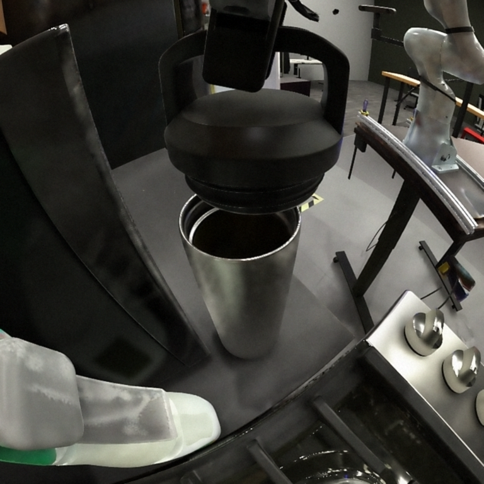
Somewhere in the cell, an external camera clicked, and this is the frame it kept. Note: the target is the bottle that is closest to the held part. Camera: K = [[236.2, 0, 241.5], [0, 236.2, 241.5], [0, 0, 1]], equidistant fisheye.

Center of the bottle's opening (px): (239, 212)
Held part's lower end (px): (254, 174)
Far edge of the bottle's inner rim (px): (238, 179)
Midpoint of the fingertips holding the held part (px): (239, 78)
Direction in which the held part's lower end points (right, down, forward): [0.04, 0.65, 0.76]
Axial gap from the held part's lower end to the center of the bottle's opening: 30.3 mm
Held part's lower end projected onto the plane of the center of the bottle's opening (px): (255, 219)
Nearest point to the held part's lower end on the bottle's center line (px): (235, 167)

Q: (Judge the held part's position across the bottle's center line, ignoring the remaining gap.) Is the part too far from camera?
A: No

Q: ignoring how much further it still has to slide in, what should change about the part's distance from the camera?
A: make it farther
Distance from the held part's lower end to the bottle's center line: 11.6 mm
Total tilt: 1°
